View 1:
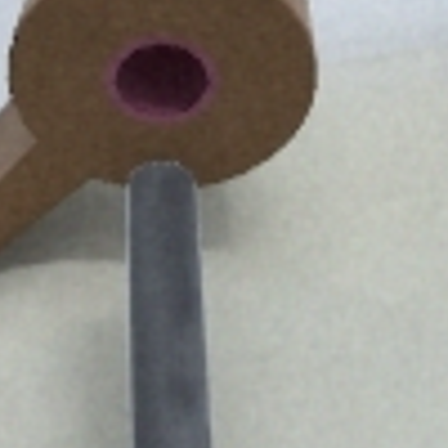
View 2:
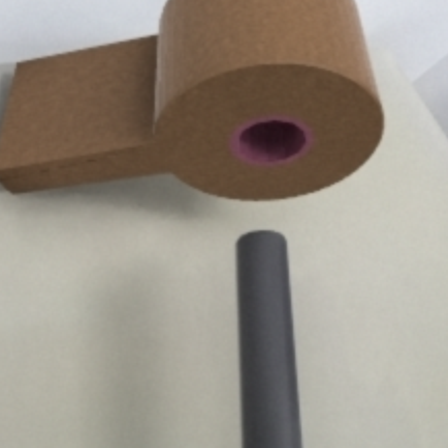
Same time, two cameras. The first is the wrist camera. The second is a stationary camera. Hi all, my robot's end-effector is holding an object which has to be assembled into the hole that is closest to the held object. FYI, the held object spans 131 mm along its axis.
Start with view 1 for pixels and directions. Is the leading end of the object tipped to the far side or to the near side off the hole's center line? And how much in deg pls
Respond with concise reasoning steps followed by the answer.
If it were straight, the object would be seen about 38° from end-on
It's seen about 44° from end-on
Its back end leans 44 - 38 = 6° to the far side, so its leading end points to the near side
Answer: Near side, 6 degrees

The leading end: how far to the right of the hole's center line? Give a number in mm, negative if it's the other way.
+1.1

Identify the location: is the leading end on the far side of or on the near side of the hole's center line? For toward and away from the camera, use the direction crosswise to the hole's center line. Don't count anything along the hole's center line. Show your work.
View 1: leading end at [160, 180], hole at [161, 80]
View 2: leading end at [260, 236], hole at [271, 142]
Let g be the gap along the axis, d the offset away from view 1's camera, and s the offset to the right in view 1
s ≈ 1.1 mm
In view 1 it looks 16.7 mm out along the axis: 0.53 g + 0.85 d = 16.7
In view 2 it looks 19.6 mm out along the axis: 0.81 g + 0.43 d + 0.4 s = 19.6
Solving: g = 19.8 mm, d = 7.3 mm
Answer: Far side

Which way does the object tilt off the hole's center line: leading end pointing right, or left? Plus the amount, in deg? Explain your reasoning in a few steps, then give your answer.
Leading end at [160, 180]
30 mm back along its center line: [166, 320]
If it were straight, that would be at [152, 305]
The difference has a component of 14.8 px right
At about 7.05 px/mm, that's 14.8 / 7.05 = 2.1 mm
Its back end leans asin(2.1 / 30) = 4° that way, so its leading end points left
Answer: Left, 4 degrees
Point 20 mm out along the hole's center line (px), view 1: [156, 145]
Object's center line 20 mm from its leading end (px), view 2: [266, 334]
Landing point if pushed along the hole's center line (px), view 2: [254, 159]
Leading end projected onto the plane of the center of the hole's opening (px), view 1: [165, 114]

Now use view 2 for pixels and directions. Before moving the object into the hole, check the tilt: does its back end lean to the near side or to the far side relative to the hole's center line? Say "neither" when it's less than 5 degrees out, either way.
Far side
